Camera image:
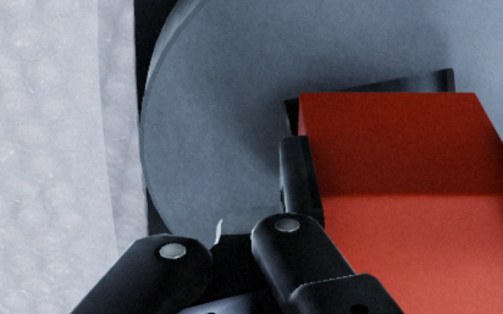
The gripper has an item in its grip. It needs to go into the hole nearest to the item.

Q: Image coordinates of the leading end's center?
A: [379, 164]
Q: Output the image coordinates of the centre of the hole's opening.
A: [377, 152]
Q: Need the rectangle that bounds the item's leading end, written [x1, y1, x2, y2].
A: [293, 90, 475, 231]
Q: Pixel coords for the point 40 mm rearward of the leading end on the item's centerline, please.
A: [409, 267]
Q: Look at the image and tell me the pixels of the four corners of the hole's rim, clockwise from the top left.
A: [280, 101], [453, 67], [465, 199], [311, 226]
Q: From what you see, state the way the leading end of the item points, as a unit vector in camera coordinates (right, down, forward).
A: [-0.03, -0.50, 0.86]
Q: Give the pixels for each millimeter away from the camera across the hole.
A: 2.9
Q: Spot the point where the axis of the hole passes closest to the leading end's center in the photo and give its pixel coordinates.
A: [384, 179]
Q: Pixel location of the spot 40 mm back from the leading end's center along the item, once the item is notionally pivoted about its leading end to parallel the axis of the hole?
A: [407, 276]
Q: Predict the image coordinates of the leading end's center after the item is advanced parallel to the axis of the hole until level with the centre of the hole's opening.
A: [373, 138]
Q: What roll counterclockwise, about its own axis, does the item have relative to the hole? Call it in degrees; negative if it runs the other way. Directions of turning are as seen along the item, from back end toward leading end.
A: -13.1
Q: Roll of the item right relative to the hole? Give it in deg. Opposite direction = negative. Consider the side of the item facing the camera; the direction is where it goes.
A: 13.1
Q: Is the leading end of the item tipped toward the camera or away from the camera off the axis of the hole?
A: Away
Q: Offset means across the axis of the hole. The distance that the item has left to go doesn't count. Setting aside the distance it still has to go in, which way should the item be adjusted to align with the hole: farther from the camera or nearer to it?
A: Farther
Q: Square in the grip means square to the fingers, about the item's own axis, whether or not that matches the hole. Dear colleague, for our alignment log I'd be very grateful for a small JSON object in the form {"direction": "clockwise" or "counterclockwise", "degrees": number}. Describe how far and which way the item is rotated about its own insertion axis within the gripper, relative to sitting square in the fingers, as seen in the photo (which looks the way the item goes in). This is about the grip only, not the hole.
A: {"direction": "clockwise", "degrees": 2.4}
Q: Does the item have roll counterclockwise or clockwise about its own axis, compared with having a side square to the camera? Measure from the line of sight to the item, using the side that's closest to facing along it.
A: Clockwise
